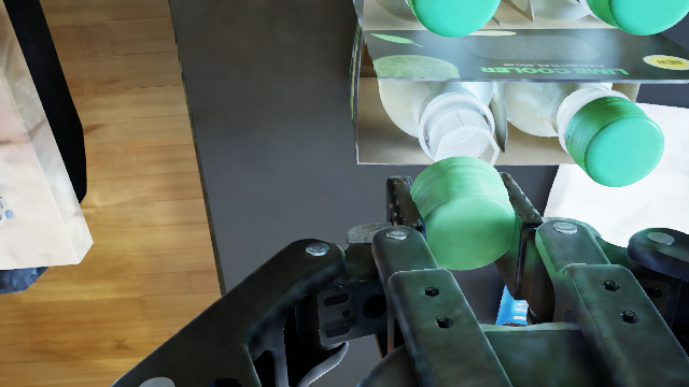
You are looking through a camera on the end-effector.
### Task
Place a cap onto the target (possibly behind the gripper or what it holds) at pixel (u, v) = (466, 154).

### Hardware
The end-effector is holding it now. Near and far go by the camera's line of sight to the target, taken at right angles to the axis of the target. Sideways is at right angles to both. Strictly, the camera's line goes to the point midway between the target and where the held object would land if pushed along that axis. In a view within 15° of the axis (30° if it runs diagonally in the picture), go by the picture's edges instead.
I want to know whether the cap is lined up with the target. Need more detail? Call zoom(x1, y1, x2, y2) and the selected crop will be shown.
zoom(290, 80, 480, 270)
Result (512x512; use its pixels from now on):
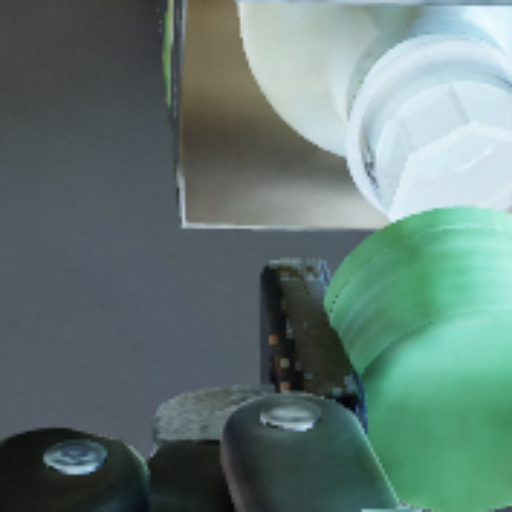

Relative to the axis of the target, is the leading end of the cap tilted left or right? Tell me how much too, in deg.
2° right

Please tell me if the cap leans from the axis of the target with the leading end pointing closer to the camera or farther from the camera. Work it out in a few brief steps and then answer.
Leading end at (446, 312)
10 mm back along its center line: (464, 372)
If it were straight, that would be at (464, 363)
The difference has a component of 9.2 px farther from the camera
At about 8.67 px/mm, that's 9.2 / 8.67 = 1.1 mm
Its tail end leans asin(1.1 / 10) = 6° that way, so its leading end points closer to the camera
Final answer: closer

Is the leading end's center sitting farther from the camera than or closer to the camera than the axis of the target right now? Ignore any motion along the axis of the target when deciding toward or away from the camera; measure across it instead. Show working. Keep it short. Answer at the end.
Leading end at (446, 312), target at (476, 202)
Gap along the axis ≈ 28.1 mm
Pushed straight on, it lands at (406, 195)
Its miss has a component of 31.6 px closer to the camera
Scale that way ≈ 7.49 px/mm
Offset = 31.6 / 7.49 = 4.2 mm
Final answer: closer
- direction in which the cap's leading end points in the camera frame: [-0.01, -0.58, 0.81]
